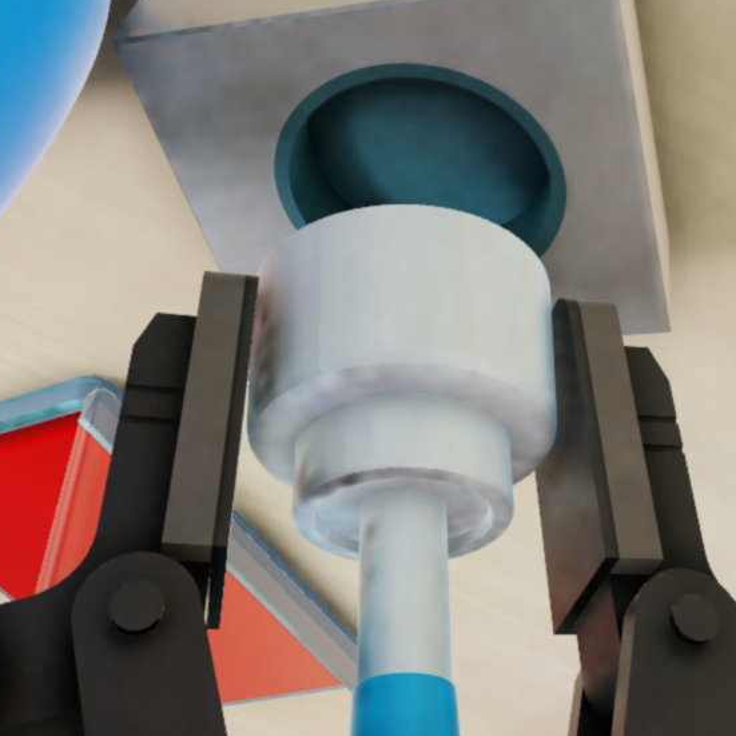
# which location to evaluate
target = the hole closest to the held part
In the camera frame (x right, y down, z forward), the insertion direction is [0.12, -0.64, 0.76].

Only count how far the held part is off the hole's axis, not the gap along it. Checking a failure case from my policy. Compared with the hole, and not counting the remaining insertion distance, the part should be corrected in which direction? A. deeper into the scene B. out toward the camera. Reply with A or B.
A
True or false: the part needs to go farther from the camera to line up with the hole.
True
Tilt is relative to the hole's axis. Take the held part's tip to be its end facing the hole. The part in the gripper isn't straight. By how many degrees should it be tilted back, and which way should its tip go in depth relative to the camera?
8°, tip away from the camera
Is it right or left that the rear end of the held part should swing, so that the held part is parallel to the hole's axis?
left
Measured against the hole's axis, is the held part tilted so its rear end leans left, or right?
right
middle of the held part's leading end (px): (402, 298)
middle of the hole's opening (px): (418, 189)
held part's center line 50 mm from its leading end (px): (407, 673)
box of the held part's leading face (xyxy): [253, 202, 548, 378]
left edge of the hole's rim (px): (289, 158)
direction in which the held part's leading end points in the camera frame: [-0.04, -0.77, 0.64]
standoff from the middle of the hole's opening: 27.6 mm
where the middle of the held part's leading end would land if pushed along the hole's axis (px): (431, 175)
